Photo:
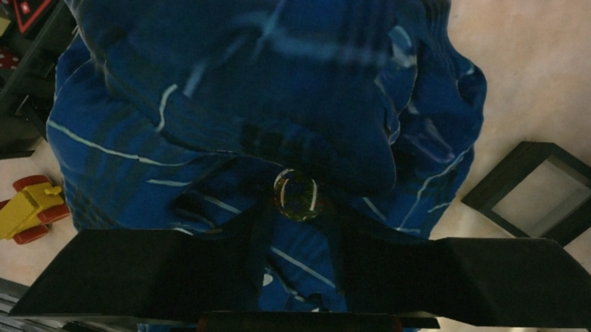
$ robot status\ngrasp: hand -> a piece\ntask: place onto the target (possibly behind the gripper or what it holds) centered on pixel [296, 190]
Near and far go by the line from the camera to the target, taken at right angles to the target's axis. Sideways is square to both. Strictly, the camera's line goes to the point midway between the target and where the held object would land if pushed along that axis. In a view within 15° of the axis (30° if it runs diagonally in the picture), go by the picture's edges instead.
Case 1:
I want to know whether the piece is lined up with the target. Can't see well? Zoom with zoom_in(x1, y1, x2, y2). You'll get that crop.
zoom_in(250, 150, 350, 250)
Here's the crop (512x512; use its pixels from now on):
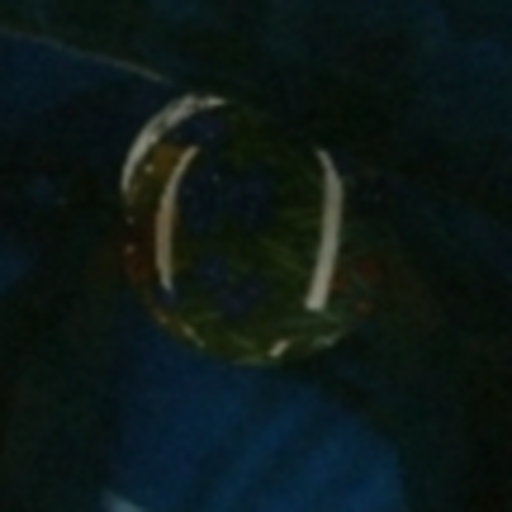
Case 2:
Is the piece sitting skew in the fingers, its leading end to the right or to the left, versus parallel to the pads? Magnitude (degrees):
Unclear from this view: somewhere between 26° left and 17° right. I'd look again from closer, or from another side.
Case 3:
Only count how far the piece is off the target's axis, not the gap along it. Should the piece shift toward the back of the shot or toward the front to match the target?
Toward the back
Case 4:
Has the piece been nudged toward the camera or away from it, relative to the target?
Toward it
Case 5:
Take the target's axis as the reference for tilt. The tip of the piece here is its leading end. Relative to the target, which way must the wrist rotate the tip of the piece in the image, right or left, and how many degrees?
Right, 7 degrees
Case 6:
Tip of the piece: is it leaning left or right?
Left.
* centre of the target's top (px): (238, 204)
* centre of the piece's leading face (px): (256, 231)
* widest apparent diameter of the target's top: 244 px
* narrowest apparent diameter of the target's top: 226 px
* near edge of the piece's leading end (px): (307, 106)
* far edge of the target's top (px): (196, 308)
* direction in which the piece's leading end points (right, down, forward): [0.02, -0.20, 0.98]
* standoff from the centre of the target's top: 12.7 mm
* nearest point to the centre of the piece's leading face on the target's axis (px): (226, 230)
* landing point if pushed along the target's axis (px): (266, 205)
